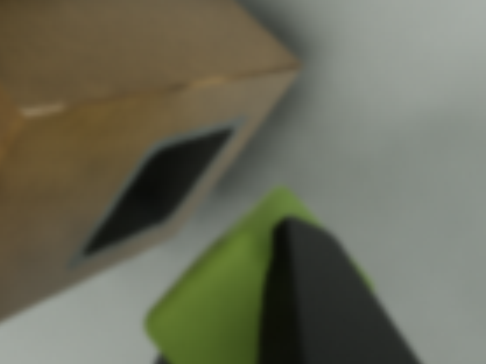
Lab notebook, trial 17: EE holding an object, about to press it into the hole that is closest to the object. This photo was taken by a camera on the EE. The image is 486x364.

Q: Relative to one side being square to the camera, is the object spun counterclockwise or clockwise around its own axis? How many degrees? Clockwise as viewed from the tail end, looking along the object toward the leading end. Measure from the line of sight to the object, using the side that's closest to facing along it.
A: 31° counterclockwise
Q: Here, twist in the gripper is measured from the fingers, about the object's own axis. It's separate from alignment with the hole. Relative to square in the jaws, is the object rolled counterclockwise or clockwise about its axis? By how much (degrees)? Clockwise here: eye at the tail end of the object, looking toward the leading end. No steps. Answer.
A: 14° clockwise
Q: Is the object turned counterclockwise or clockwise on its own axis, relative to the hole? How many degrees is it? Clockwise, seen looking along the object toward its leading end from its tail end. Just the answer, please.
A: 5° clockwise
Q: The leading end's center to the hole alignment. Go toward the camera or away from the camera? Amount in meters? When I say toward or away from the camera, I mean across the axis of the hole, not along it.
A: Can't tell exactly from this view: probably between 0.0010 m away and 0.0120 m away. I'd look again from closer, or from another side.
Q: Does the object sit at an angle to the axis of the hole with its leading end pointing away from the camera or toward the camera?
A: Toward
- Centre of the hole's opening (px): (162, 188)
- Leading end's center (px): (214, 246)
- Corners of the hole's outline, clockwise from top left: (154, 149), (238, 125), (169, 218), (77, 260)
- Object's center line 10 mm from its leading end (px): (252, 291)
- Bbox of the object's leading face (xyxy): [133, 177, 282, 325]
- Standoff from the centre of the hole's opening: 0.0155 m
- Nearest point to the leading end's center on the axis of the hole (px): (215, 251)
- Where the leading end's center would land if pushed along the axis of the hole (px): (160, 181)
